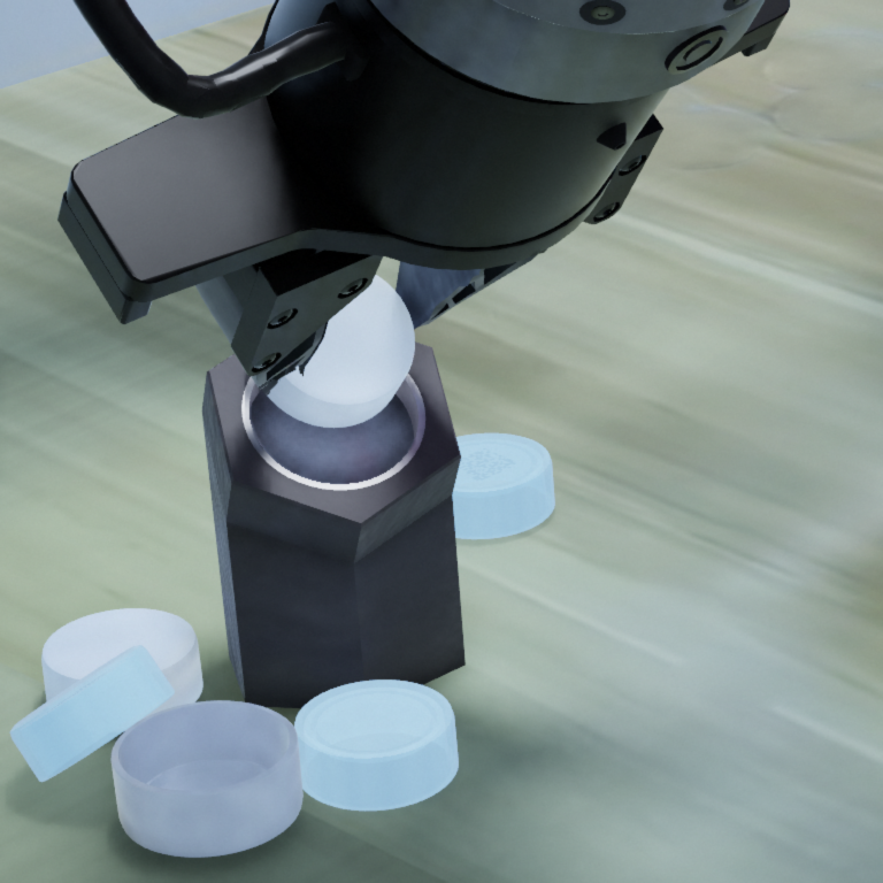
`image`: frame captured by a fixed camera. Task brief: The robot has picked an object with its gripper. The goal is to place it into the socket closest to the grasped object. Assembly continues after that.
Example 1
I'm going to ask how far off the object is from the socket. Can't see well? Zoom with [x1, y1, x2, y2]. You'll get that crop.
[150, 170, 560, 580]
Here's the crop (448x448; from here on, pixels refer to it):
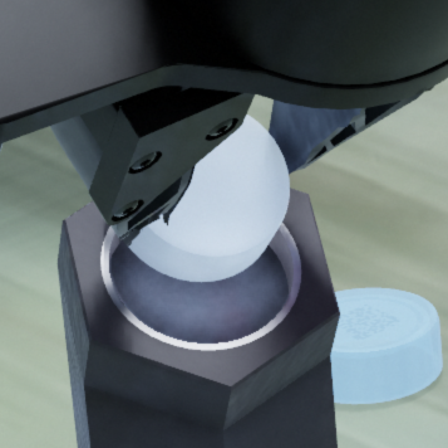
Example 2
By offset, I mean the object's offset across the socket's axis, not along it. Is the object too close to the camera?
No.
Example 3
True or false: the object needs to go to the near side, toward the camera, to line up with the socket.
True
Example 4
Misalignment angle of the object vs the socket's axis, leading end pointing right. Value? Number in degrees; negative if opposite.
-9
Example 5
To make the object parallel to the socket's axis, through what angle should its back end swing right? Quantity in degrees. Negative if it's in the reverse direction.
-9
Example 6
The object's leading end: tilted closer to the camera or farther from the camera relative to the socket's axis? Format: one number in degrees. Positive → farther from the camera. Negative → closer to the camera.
10
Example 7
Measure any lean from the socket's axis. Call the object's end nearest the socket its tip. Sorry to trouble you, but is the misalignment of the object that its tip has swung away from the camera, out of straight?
Yes
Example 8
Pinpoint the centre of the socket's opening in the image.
[201, 265]
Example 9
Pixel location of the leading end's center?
[192, 202]
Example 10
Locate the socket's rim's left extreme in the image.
[109, 248]
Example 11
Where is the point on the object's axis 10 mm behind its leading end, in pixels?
[205, 181]
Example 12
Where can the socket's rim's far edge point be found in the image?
[214, 191]
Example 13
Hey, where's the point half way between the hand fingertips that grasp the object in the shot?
[198, 202]
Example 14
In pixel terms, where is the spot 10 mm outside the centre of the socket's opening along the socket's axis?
[206, 235]
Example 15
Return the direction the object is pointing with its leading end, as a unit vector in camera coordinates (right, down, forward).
[-0.26, 0.36, 0.89]
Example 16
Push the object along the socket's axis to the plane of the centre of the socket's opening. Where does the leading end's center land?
[190, 218]
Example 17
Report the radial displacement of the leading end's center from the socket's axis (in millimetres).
11 mm
